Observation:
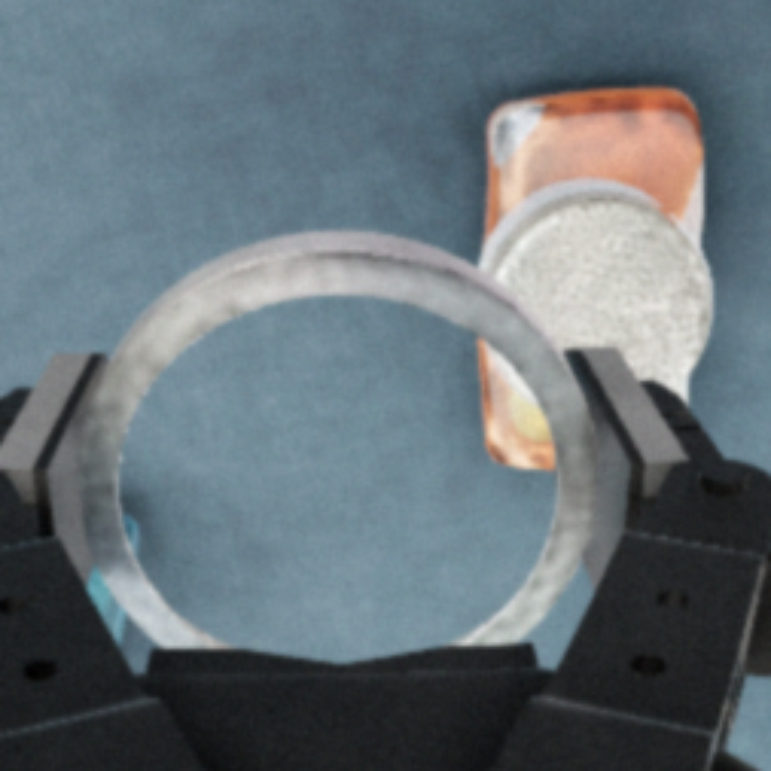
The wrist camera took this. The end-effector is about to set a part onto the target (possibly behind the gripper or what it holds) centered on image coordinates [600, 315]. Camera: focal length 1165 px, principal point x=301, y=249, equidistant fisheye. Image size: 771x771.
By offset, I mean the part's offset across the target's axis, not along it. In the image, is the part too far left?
Yes
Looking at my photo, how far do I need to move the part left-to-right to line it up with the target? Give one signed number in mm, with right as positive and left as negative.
+52.4 mm
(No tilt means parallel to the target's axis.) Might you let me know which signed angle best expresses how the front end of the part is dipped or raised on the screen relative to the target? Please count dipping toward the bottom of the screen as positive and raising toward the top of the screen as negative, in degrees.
-5°
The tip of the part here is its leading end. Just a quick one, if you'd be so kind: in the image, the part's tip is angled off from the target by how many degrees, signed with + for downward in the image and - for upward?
-5°
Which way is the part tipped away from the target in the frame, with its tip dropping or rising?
rising
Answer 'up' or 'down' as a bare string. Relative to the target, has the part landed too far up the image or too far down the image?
up
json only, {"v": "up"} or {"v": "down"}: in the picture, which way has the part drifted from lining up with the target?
{"v": "up"}
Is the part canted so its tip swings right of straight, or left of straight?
Left
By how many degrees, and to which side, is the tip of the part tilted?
5° to the left
